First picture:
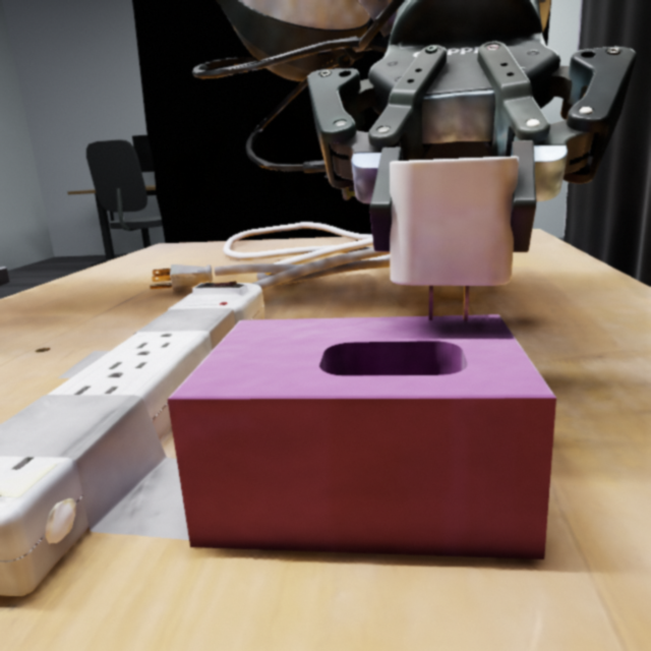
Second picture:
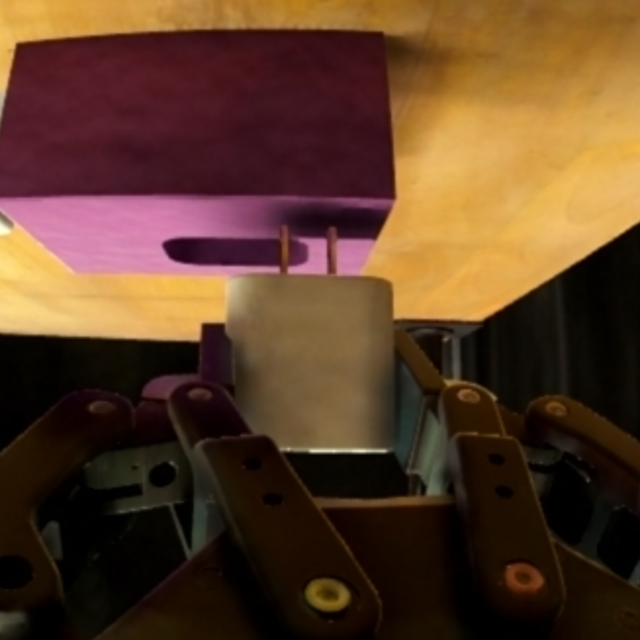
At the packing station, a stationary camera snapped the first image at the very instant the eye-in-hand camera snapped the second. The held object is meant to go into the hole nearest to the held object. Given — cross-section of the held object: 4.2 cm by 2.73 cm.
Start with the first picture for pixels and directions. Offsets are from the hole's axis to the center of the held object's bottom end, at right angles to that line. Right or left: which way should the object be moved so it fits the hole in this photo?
left
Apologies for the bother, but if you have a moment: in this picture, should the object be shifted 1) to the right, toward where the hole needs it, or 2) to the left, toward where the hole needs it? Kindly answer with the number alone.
2
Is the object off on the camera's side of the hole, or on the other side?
the other side
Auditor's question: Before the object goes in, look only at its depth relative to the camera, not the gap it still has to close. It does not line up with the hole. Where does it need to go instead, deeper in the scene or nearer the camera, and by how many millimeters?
Nearer the camera, 33.8 mm
